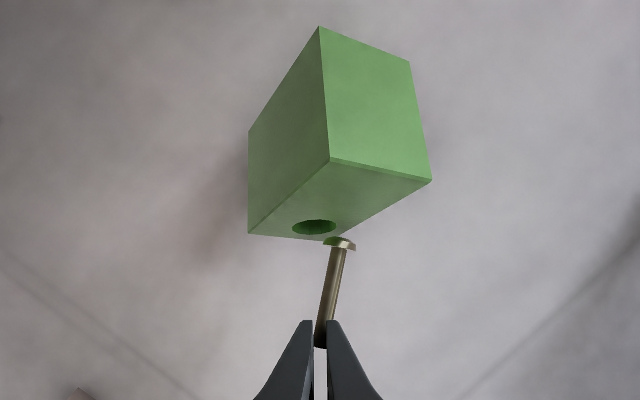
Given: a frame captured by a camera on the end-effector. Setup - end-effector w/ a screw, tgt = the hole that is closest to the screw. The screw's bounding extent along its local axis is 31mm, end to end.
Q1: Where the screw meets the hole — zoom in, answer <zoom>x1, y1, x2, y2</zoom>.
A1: <zoom>260, 200, 460, 400</zoom>
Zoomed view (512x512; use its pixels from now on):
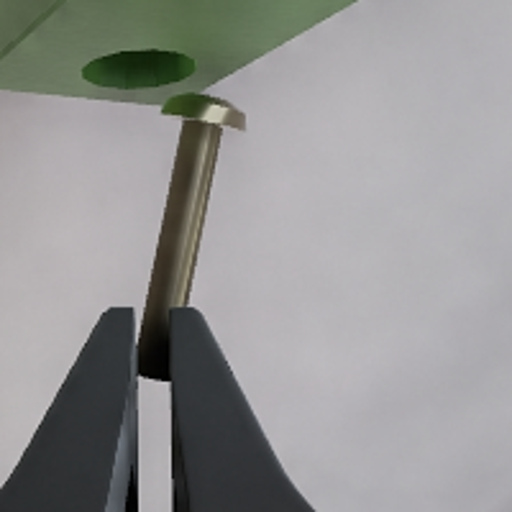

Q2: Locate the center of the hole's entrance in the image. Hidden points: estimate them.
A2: (139, 70)

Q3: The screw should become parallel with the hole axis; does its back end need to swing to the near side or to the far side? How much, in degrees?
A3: 13° to the near side

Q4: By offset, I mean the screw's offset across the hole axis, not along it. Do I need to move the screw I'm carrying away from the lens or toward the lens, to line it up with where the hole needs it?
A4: I need to move it toward the lens.

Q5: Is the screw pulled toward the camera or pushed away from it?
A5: pushed

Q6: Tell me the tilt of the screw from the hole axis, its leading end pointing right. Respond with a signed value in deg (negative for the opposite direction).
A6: 16

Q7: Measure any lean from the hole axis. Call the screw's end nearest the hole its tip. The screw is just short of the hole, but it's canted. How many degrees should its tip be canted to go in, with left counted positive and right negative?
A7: +16°

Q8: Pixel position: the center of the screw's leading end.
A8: (208, 97)

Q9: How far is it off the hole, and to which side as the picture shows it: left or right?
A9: 7.6 mm to the right

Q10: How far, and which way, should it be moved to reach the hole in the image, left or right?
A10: 7.6 mm left

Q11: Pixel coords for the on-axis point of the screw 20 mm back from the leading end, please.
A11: (172, 273)

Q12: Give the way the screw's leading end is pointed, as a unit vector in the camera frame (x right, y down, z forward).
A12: [0.21, -0.96, 0.17]

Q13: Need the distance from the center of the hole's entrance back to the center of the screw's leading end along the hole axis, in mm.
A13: 2.9

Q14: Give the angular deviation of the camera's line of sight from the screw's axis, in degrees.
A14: 85

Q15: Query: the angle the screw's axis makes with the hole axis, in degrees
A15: 20
